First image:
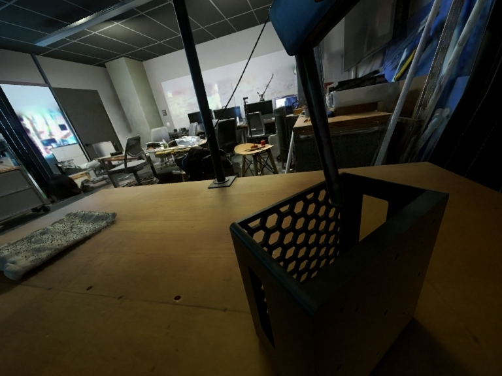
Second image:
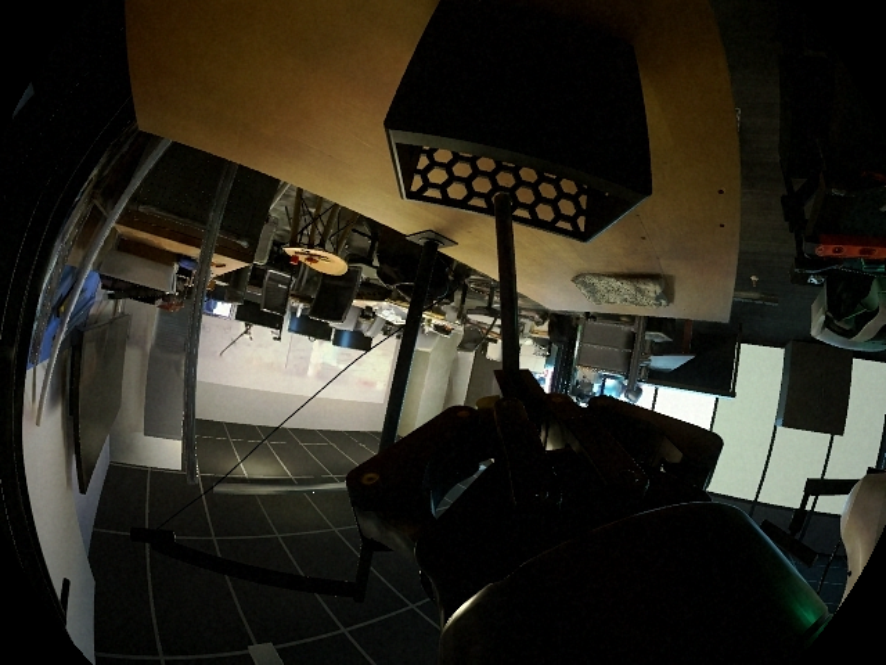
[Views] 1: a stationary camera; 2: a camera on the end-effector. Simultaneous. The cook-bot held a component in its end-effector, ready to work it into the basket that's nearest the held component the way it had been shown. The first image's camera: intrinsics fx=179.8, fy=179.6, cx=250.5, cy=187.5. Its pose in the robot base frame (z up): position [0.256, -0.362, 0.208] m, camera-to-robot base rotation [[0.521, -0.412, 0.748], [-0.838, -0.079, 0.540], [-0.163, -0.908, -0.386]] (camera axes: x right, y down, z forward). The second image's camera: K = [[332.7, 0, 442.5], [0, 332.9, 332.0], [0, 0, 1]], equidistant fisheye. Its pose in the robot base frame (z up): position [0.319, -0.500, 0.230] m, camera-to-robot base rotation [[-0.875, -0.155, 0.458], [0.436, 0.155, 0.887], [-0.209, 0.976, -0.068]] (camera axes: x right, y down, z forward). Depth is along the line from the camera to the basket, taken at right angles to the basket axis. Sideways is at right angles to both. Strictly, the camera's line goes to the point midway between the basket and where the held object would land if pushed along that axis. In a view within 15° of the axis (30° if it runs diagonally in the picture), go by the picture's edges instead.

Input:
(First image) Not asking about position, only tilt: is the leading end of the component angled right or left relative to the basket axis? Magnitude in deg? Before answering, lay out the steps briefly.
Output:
Leading end at (337, 203)
50 mm back along its center line: (323, 137)
If it were straight, that would be at (339, 131)
The difference has a component of 16.2 px left
At about 1.83 px/mm, that's 16.2 / 1.83 = 8.9 mm
Its rear end leans asin(8.9 / 50) = 10° that way, so its leading end points right
So: Right, 10°
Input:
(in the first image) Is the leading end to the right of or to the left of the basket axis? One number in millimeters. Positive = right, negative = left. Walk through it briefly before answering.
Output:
Leading end at (337, 203), basket at (331, 206)
Gap along the axis ≈ 2.4 mm
Pushed straight in, it lands at (337, 205)
Its miss has a component of 6.0 px right
Scale that way ≈ 1.53 px/mm
Offset = 6.0 / 1.53 = 3.9 mm
So: 3.9
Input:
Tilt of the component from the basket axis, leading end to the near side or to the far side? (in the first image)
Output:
Far side
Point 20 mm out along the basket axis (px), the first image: (332, 181)
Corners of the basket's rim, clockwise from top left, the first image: (236, 223), (344, 173), (427, 190), (302, 285)
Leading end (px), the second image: (501, 195)
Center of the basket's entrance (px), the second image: (508, 195)
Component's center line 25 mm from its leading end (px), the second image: (505, 237)
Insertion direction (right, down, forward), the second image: [0.21, -0.98, 0.07]
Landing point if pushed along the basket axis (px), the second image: (502, 192)
